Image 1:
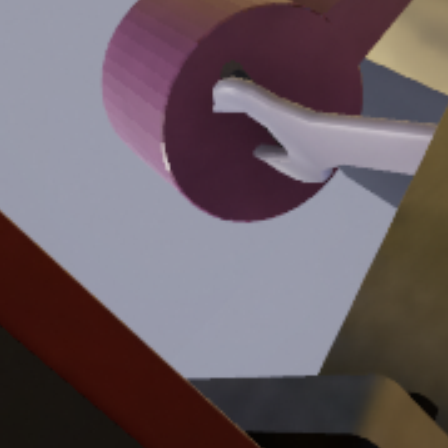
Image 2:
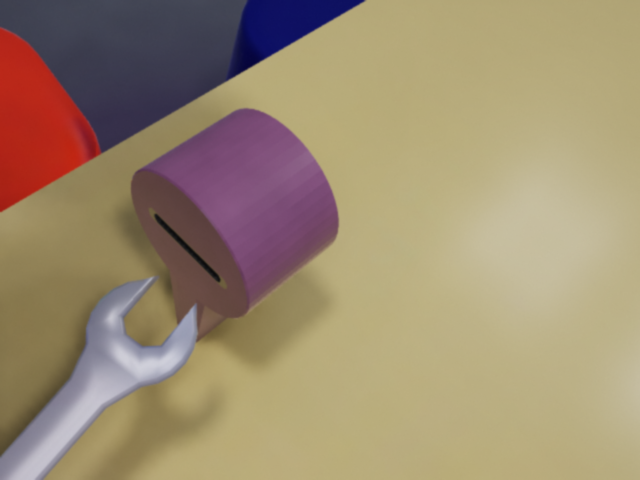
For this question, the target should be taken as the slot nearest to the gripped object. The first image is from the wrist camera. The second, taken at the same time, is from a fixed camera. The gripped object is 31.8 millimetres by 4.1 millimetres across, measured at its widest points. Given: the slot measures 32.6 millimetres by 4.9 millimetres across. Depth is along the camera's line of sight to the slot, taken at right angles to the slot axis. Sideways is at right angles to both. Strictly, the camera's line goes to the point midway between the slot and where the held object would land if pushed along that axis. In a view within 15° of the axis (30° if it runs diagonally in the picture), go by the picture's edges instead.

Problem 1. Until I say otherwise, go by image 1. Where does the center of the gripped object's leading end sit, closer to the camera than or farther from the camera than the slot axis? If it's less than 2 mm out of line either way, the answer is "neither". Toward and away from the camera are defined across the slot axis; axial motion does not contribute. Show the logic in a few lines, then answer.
Image 1: leading end at [235, 127], slot at [268, 115]
Image 2: leading end at [178, 289], slot at [186, 247]
Let g be the gap along the axis, d the offset away from image 1's camera, and s the offset downward in image 1
s ≈ 6.5 mm
In image 1 it looks -5.0 mm out along the axis: 0.56 g + 0.83 d - 0.02 s = -5.0
In image 2 it looks 9.2 mm out along the axis: 0.94 g + 0.21 d - 0.27 s = 9.2
Solving: g = 15.3 mm, d = -16.2 mm
Answer: closer

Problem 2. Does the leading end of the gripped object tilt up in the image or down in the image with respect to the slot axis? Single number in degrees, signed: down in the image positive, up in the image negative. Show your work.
Leading end at [235, 127]
50 mm back along its center line: [366, 143]
If it were straight, that would be at [353, 206]
The difference has a component of 59.8 px up in the image
At about 5.24 px/mm, that's 59.8 / 5.24 = 11.4 mm
Its back end leans asin(11.4 / 50) = 13° that way, so its leading end points down in the image
Answer: 13

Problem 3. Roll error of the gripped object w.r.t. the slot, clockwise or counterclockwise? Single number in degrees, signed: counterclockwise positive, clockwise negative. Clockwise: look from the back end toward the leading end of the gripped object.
-1

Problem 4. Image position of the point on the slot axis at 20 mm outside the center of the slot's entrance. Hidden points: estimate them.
[308, 140]

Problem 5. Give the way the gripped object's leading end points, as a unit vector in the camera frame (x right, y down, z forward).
[-0.57, -0.02, 0.82]

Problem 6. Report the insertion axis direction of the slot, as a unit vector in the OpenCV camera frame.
[-0.52, -0.26, 0.82]

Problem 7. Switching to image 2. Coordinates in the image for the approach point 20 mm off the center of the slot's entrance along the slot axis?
[136, 282]

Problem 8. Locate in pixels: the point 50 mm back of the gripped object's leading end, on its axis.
[56, 427]

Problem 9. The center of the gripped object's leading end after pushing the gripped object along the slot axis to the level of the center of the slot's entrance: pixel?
[217, 260]

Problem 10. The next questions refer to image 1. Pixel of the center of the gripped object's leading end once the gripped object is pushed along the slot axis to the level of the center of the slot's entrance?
[207, 107]

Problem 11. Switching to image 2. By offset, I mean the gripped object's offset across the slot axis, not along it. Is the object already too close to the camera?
Yes

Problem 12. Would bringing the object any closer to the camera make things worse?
Yes
